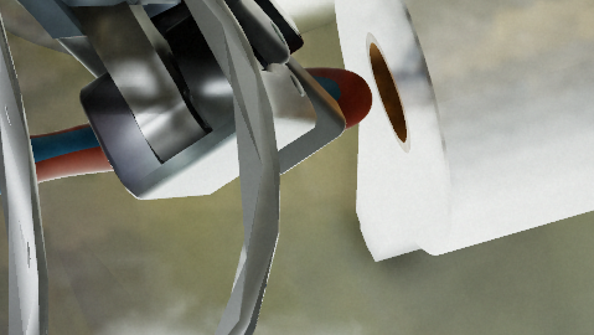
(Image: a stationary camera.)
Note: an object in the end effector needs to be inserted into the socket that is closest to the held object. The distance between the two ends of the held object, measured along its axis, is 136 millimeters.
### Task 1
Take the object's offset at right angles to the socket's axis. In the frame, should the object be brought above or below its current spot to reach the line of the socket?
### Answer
Below
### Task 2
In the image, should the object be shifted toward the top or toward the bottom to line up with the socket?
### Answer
Toward the bottom
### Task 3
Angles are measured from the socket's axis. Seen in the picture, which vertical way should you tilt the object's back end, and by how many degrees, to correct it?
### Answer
Down, 5°
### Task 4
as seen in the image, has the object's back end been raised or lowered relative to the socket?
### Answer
it's been raised.
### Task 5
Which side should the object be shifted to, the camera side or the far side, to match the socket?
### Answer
The camera side, 8.7 mm.
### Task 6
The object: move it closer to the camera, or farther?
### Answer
Closer
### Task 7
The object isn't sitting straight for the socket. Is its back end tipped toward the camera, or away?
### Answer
Toward
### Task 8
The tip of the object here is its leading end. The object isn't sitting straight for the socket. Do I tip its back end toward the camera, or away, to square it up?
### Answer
Away
